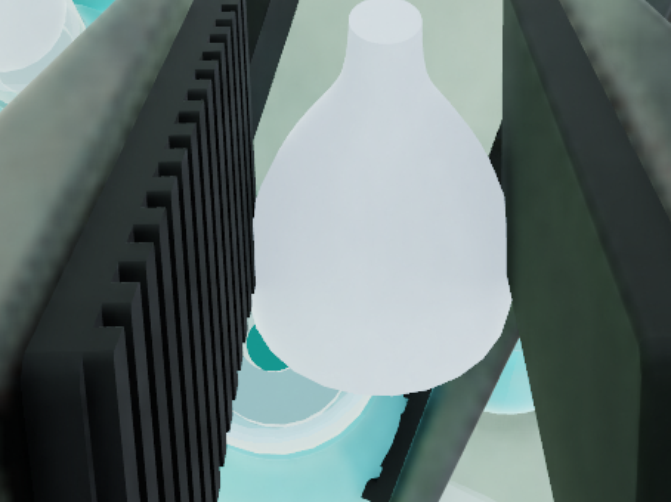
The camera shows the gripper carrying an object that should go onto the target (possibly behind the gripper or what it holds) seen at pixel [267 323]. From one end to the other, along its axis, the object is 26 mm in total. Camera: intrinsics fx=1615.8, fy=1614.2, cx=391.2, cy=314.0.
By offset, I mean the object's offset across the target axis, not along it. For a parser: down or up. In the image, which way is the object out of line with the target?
up
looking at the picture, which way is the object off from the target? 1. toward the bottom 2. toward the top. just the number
2
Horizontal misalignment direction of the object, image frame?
right
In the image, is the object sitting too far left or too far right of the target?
Right
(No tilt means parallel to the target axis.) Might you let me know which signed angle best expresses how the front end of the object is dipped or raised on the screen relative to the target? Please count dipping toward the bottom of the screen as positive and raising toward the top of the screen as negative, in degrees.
+34°
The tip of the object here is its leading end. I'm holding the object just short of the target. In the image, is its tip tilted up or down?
Down
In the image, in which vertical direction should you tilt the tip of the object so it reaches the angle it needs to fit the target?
Up
